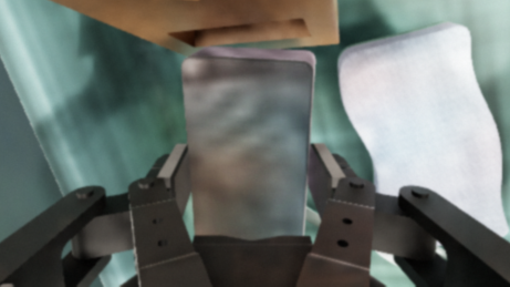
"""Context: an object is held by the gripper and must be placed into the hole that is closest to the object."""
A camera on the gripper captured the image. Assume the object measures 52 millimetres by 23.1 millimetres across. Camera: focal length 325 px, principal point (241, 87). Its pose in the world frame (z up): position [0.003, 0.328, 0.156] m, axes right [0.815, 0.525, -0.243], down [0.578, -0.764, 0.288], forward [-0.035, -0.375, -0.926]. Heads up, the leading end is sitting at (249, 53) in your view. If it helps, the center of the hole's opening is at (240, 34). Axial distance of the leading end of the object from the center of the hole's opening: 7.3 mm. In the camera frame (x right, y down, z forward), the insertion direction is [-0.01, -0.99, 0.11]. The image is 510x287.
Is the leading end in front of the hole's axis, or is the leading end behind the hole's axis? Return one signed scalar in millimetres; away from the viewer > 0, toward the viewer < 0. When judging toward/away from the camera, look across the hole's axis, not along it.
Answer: 1.9
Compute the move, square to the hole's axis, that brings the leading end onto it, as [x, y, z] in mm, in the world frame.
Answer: [-3.2, -1.3, 2.6]
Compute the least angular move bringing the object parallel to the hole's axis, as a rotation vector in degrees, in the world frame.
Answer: [-21, -14, 6]
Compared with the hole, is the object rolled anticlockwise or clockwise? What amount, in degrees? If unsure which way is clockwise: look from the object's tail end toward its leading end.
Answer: Clockwise, 3°
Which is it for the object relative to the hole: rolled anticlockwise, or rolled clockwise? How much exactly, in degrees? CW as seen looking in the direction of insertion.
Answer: Clockwise, 3°
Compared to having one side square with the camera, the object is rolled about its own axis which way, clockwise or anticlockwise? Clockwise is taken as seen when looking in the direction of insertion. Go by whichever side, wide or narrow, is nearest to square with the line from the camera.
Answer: Anticlockwise
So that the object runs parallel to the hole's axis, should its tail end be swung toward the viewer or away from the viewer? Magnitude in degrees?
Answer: Toward, 26°
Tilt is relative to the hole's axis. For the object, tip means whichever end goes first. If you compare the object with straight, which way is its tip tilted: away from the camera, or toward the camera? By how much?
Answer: Toward the camera, 26 degrees
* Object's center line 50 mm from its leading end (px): (250, 160)
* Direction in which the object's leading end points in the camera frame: [-0.01, -0.94, -0.33]
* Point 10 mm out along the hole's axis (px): (240, 59)
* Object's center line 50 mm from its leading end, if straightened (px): (251, 179)
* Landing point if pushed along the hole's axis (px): (249, 36)
